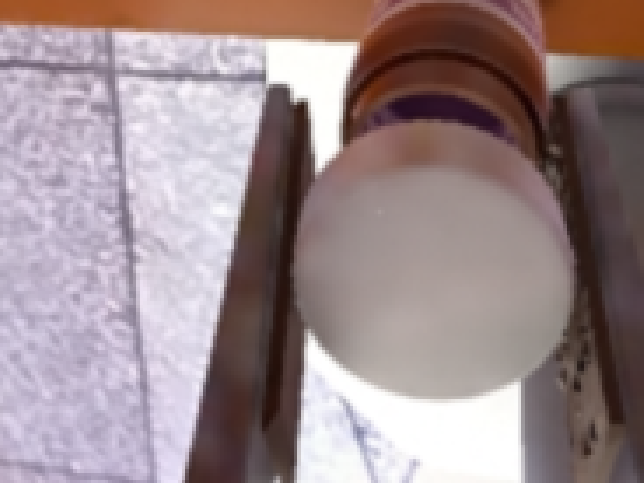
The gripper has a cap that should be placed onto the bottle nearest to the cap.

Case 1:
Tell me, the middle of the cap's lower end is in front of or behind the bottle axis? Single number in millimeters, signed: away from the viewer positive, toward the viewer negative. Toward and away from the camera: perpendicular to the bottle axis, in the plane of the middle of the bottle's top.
-0.3
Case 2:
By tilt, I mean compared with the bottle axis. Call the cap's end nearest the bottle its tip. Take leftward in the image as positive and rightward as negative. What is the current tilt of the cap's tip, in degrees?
6°
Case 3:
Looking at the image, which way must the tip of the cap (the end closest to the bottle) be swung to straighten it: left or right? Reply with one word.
right
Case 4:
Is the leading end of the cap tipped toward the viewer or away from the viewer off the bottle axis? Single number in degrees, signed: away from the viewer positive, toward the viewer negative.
1
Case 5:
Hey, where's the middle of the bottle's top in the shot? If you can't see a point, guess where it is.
x=437, y=173
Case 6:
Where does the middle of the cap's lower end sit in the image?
x=430, y=238
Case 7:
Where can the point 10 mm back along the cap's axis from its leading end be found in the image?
x=432, y=285
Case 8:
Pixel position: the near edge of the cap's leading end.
x=444, y=119
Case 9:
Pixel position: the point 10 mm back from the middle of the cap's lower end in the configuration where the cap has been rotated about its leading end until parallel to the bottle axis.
x=424, y=285
